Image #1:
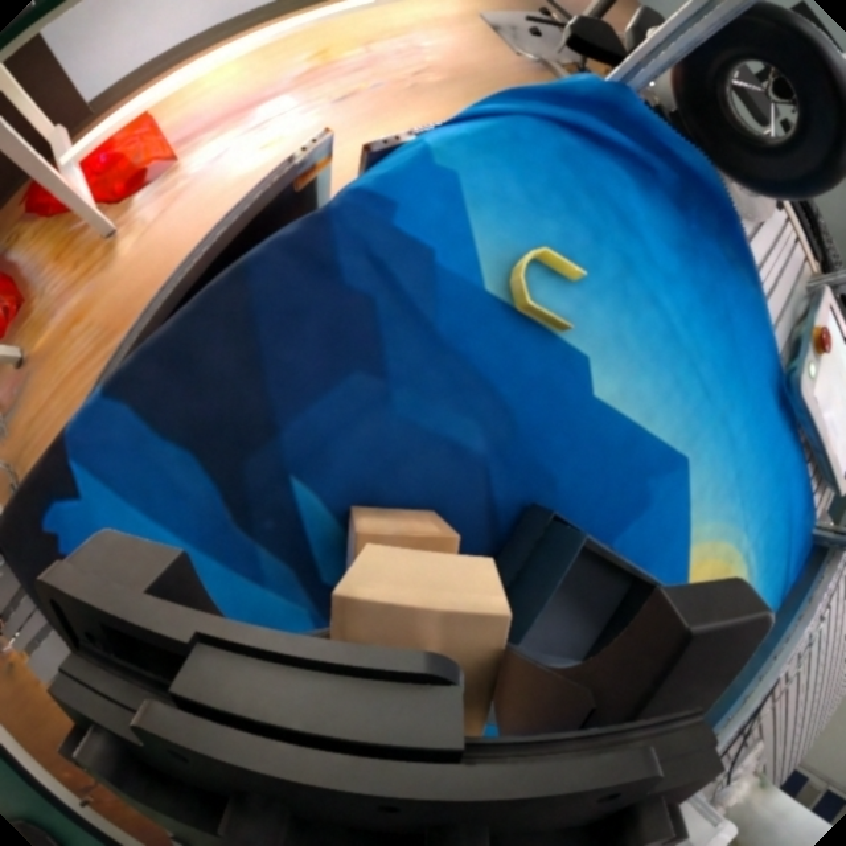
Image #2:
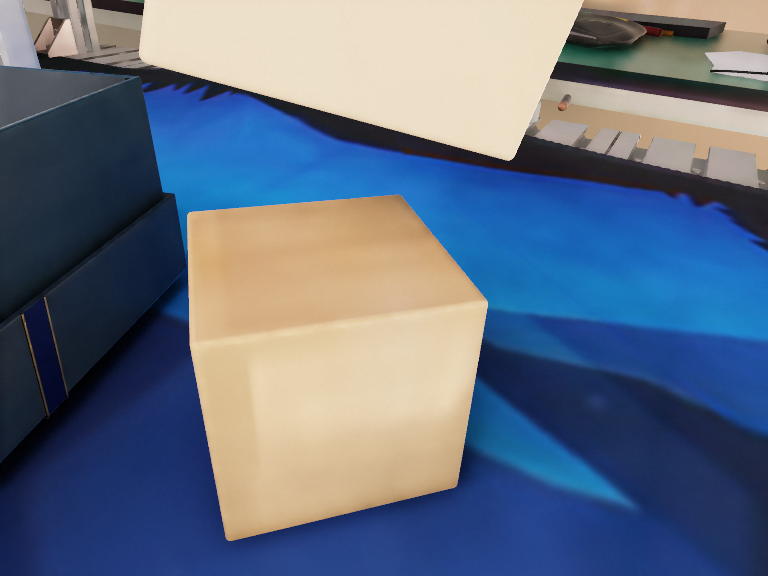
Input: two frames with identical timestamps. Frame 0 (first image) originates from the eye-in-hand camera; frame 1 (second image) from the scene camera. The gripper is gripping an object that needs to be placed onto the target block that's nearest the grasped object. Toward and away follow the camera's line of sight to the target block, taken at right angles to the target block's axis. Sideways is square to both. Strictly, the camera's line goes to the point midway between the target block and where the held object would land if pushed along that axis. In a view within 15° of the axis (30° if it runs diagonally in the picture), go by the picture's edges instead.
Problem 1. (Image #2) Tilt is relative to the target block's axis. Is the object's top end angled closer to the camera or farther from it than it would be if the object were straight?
It's angled farther from the camera.

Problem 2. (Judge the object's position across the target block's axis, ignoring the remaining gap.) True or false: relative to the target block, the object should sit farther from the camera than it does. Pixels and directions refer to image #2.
True

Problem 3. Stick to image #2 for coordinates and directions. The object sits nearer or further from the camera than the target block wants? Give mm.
Nearer, 3.6 mm.

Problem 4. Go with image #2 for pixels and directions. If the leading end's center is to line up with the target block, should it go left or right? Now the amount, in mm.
right, 0.2 mm

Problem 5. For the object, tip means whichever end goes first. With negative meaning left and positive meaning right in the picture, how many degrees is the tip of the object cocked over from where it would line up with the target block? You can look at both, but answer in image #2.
-17°

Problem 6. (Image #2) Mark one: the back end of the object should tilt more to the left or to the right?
left
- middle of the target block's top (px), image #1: [404, 581]
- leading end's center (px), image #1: [422, 608]
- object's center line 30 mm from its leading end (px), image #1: [418, 638]
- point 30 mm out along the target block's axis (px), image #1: [415, 604]
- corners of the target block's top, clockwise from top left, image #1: [355, 531], [460, 535], [448, 623], [349, 624]
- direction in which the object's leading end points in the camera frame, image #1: [0.06, 0.01, 1.00]
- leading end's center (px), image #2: [315, 75]
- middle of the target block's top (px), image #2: [320, 250]
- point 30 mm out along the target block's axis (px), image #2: [317, 123]
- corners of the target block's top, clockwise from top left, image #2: [185, 210], [401, 192], [492, 301], [188, 345]
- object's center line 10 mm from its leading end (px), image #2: [329, 20]
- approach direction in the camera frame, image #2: [-0.04, 0.84, 0.54]
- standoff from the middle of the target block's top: 40.2 mm
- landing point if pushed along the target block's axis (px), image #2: [320, 258]
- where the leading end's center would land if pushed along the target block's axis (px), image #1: [406, 576]
